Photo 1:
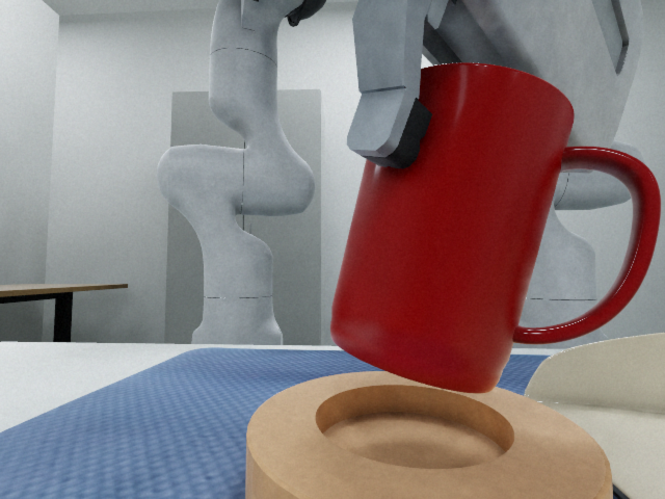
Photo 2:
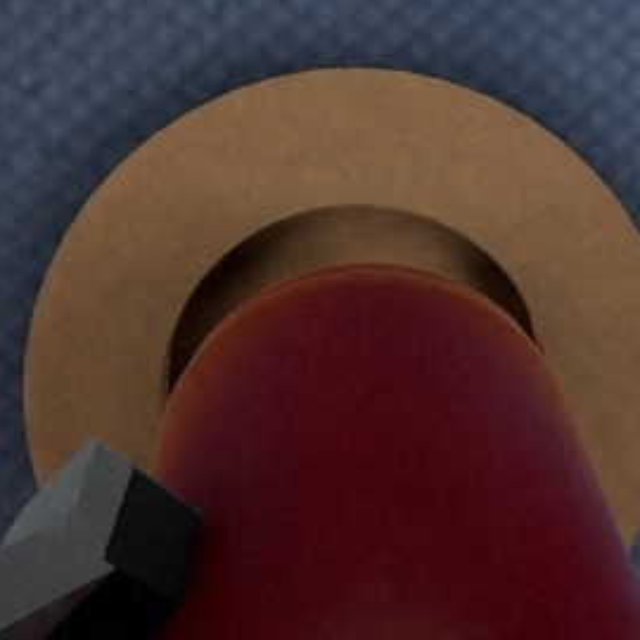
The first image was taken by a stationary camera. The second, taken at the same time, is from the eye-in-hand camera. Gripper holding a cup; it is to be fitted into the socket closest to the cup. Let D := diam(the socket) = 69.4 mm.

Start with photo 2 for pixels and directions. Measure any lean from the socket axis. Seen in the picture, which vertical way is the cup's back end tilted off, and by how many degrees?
Down, 14.8°
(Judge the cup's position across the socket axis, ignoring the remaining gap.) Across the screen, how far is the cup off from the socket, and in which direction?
1.1 mm to the right
